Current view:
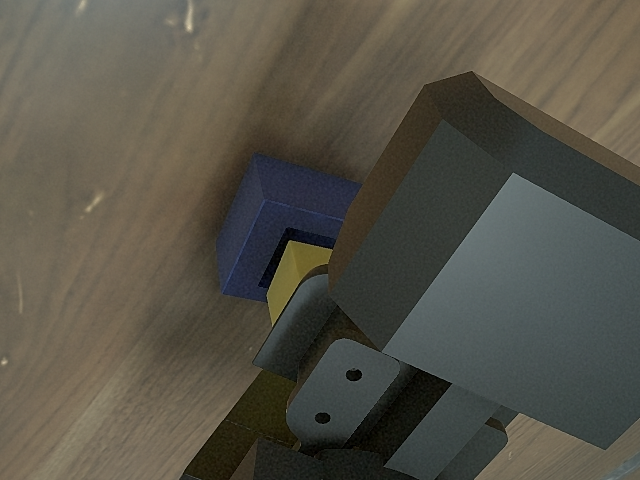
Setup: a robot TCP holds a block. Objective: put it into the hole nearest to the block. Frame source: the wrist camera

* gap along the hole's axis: 5 mm
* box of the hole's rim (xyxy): [257, 226, 358, 300]
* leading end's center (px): (309, 274)
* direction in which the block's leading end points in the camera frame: [-0.19, -0.55, 0.82]

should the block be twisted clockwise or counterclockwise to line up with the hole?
clockwise
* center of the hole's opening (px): (307, 265)
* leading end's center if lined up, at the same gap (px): (309, 273)
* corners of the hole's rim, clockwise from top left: (286, 226), (358, 244), (325, 300), (257, 286)
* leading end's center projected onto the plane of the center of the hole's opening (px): (307, 265)

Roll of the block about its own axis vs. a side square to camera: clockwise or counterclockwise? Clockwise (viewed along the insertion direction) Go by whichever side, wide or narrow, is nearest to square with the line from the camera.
clockwise
